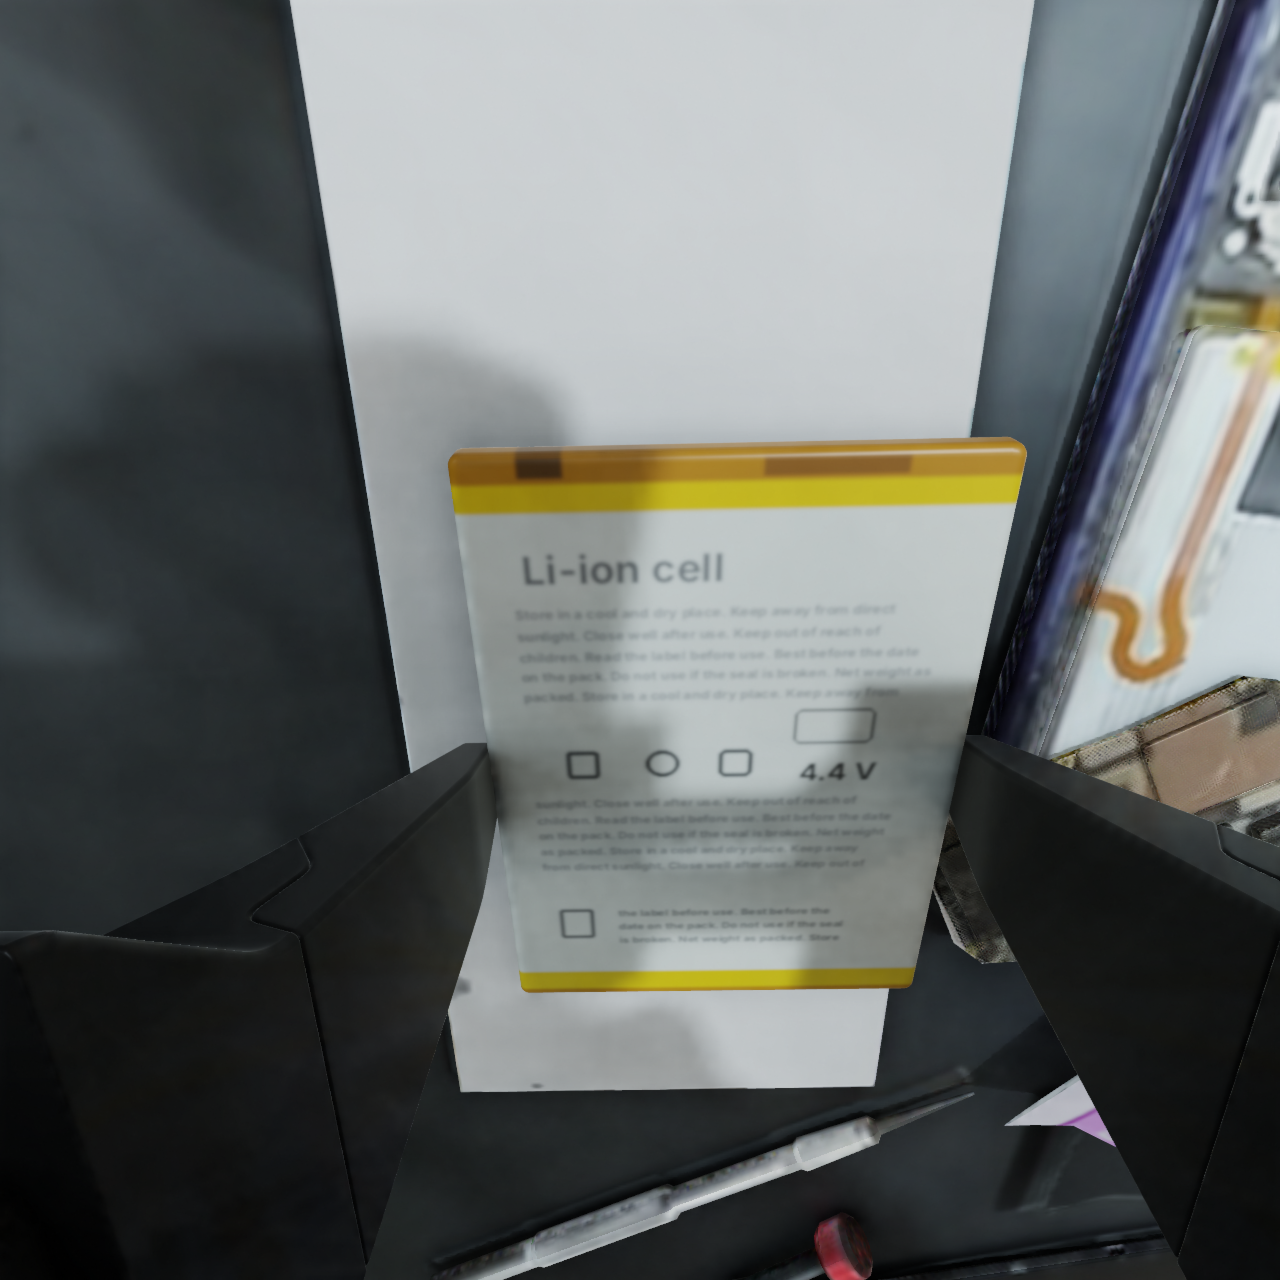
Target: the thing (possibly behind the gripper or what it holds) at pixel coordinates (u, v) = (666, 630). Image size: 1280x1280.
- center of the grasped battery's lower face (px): [721, 757]
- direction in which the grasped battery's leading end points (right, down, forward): [0.00, -0.47, 0.88]
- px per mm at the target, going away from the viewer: 5.5
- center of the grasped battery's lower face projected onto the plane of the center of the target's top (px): [705, 676]
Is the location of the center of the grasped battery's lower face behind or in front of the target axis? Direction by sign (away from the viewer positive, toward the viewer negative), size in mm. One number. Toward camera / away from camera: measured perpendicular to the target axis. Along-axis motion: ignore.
10
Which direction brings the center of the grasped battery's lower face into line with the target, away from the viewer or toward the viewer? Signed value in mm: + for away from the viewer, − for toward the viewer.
-10
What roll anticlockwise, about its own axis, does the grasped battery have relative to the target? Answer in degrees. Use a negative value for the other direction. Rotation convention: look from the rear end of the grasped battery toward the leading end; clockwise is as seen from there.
0
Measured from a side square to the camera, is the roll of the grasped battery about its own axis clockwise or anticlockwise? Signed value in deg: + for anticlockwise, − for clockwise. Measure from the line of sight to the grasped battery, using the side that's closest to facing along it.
-8
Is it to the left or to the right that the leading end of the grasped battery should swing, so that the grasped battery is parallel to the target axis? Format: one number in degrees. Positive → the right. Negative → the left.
-1
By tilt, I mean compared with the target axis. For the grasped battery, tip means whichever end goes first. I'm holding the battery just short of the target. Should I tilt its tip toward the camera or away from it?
Away from the camera.
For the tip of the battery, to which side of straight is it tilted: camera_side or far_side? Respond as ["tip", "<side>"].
["tip", "camera_side"]
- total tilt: 5°
